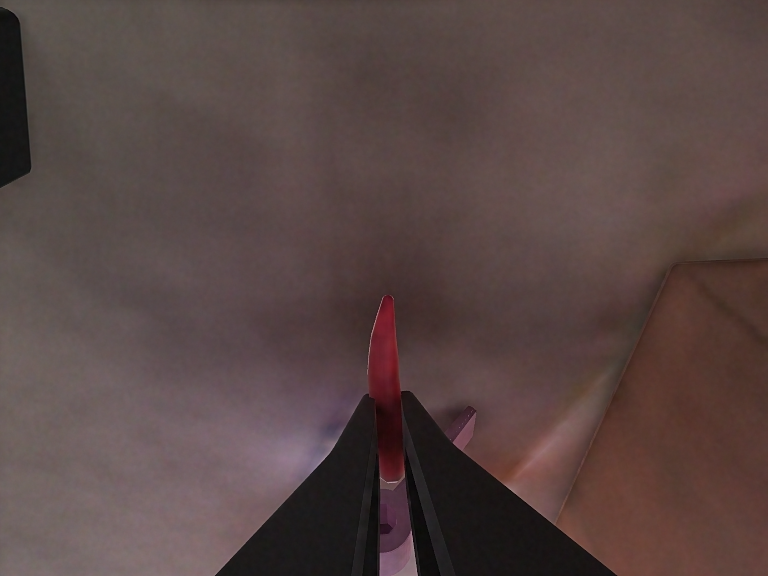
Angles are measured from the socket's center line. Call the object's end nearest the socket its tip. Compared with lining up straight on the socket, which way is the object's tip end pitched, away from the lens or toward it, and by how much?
Toward the lens, 12°
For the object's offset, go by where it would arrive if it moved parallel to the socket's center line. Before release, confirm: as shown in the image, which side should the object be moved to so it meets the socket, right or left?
Left
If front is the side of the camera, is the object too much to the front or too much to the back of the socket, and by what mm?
Too much to the front, 3.1 mm.
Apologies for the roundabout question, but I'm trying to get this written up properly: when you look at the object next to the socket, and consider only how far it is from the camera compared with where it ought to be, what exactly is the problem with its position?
It's too close to the camera
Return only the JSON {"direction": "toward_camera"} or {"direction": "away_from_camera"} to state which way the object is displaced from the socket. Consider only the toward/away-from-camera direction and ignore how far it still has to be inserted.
{"direction": "toward_camera"}
